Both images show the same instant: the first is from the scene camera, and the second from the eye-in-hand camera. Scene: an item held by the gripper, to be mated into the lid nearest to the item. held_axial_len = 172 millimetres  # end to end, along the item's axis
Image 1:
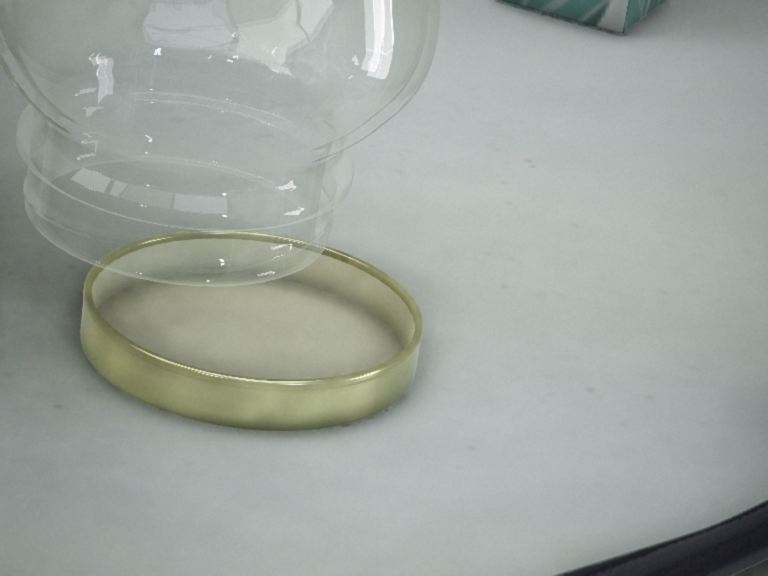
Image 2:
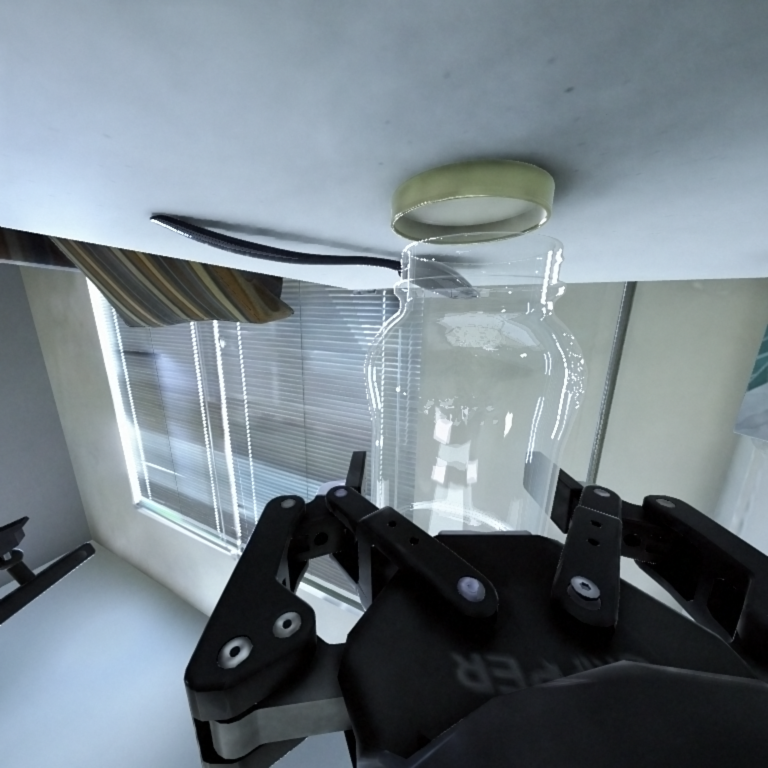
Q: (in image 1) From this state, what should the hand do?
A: Move the item 17 mm to the right and 4 mm toward the viewer. Then push it straight in.
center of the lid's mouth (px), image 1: (254, 301)
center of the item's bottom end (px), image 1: (177, 220)
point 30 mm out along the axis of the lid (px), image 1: (273, 159)
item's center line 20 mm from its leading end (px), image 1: (189, 124)
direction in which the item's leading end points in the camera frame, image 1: [-0.15, 0.89, 0.43]
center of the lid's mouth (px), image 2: (465, 226)
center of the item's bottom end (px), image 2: (476, 251)
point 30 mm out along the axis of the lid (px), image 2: (459, 297)
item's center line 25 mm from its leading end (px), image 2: (470, 316)
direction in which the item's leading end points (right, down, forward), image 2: [0.02, -0.97, -0.25]
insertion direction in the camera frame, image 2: [0.02, -0.97, -0.23]
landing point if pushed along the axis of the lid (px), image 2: (480, 212)
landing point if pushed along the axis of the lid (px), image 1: (169, 283)
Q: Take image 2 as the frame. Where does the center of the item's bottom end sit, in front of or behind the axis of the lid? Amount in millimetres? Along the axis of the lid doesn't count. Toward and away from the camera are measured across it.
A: 16 mm in front
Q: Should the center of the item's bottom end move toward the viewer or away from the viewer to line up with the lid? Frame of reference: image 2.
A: away
